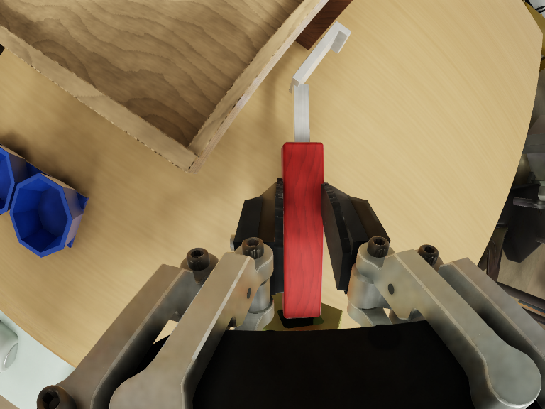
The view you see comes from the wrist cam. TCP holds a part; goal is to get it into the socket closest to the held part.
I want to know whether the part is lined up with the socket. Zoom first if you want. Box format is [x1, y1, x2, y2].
[200, 180, 400, 380]
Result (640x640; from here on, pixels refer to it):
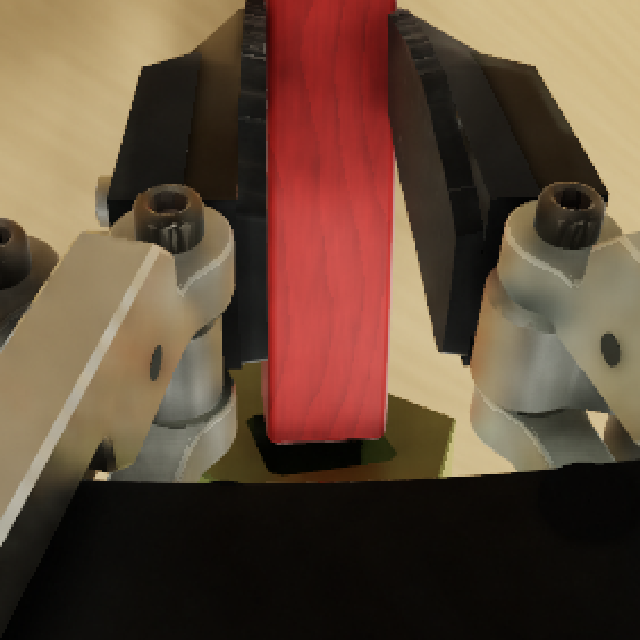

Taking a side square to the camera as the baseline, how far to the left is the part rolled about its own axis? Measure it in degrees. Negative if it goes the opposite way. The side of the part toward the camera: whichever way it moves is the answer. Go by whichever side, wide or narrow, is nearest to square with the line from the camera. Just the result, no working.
-7

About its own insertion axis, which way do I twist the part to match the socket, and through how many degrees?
Counterclockwise, through 9 degrees.

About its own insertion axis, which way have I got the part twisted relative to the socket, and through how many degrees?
Clockwise, through 9 degrees.

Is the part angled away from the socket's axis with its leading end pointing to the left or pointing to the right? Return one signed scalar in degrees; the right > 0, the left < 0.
0

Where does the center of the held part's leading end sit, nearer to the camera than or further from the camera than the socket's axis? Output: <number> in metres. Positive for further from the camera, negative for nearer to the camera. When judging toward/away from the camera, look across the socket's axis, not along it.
+0.0020

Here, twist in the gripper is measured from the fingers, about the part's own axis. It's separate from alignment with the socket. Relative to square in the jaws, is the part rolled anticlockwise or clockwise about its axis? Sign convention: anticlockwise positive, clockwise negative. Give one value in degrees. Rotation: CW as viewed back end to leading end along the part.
+3
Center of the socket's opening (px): (319, 437)
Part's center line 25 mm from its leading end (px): (324, 272)
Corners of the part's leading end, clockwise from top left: (261, 397), (368, 393), (386, 443), (267, 448)
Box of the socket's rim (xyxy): [243, 402, 401, 477]
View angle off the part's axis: 63 degrees
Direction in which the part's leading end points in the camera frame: [0.01, 1.00, 0.10]
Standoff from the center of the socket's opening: 0.0022 m
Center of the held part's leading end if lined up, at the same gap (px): (319, 425)
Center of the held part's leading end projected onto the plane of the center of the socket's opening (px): (320, 431)
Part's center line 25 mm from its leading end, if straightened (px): (323, 272)
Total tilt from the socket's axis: 1 degree
